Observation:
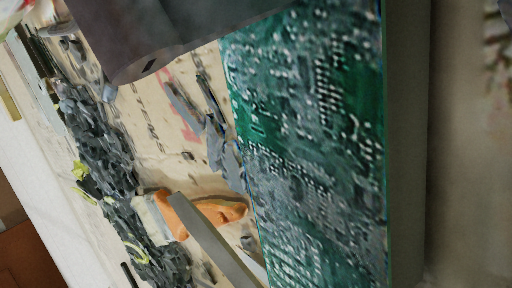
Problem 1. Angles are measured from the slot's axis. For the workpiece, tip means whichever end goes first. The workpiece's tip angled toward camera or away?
toward
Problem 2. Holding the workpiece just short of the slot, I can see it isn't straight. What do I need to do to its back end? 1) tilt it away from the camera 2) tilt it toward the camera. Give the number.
2
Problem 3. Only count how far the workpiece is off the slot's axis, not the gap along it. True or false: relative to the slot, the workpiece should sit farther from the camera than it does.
True
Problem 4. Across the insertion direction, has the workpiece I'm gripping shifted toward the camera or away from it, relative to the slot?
It has shifted toward the camera.
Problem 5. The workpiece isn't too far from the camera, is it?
No, it isn't.
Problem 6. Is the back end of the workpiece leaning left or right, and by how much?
Right, 9°
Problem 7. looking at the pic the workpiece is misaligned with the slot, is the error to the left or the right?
to the left
